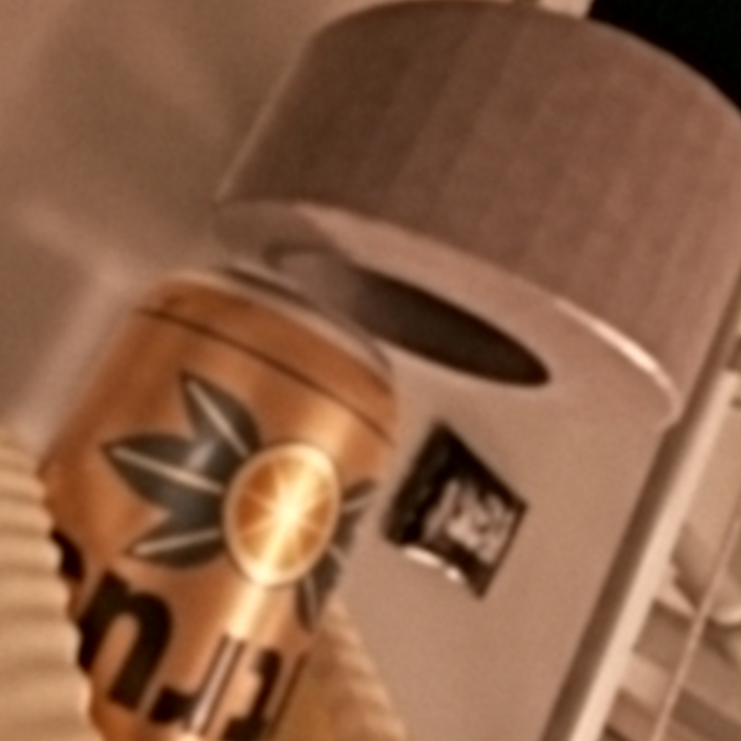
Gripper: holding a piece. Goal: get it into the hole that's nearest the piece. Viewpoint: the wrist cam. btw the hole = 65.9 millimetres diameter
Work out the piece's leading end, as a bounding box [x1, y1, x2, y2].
[184, 259, 395, 380]
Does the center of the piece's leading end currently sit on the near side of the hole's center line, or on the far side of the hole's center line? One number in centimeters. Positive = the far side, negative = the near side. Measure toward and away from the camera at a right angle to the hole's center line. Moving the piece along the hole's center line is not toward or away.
-0.72
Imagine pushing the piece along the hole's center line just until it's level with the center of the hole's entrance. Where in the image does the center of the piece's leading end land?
(311, 273)
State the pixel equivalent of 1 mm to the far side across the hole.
1.0
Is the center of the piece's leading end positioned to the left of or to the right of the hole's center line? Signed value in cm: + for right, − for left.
-2.45
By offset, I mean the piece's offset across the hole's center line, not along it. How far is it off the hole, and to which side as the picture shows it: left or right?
24.5 mm to the left
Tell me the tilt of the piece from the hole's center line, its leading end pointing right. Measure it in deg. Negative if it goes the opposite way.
-1
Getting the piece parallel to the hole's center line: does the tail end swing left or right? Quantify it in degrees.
Left, 1°
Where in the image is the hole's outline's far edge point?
(382, 342)
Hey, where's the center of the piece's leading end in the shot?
(284, 325)
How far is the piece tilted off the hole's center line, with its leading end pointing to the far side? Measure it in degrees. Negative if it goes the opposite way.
8
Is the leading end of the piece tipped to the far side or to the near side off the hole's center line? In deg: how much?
Far side, 8°
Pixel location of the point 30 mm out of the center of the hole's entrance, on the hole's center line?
(348, 437)
